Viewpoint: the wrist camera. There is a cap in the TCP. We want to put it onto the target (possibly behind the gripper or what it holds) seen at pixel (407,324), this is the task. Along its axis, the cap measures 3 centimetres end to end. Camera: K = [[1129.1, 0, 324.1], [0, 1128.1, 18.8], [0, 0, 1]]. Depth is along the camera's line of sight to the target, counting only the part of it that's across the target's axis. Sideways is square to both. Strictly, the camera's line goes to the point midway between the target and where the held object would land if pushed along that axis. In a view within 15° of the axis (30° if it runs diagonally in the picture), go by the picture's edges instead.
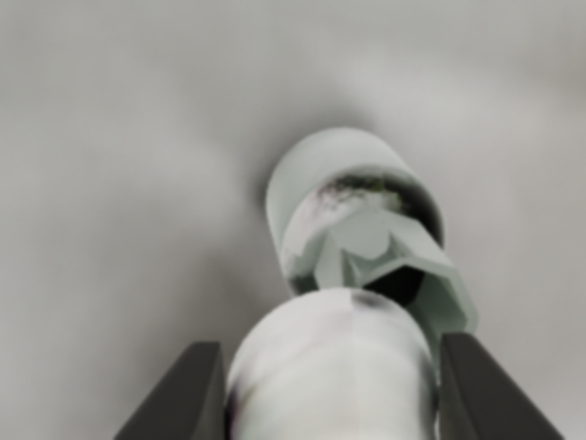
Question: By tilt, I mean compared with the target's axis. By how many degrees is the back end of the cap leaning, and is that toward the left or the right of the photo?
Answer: 7°, toward the left.
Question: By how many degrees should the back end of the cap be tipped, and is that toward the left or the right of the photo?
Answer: 7°, toward the right.
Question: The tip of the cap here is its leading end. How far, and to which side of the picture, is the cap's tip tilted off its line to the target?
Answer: 7° to the right
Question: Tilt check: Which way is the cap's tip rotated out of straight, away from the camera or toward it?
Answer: The tip is rotated 3° toward the camera.
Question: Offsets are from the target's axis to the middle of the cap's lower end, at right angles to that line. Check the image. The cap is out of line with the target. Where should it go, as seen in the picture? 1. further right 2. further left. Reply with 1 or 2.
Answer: 1
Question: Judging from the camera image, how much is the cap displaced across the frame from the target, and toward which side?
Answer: 10.4 mm toward the left
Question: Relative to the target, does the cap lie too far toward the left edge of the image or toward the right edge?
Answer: It lies too far toward the left edge.
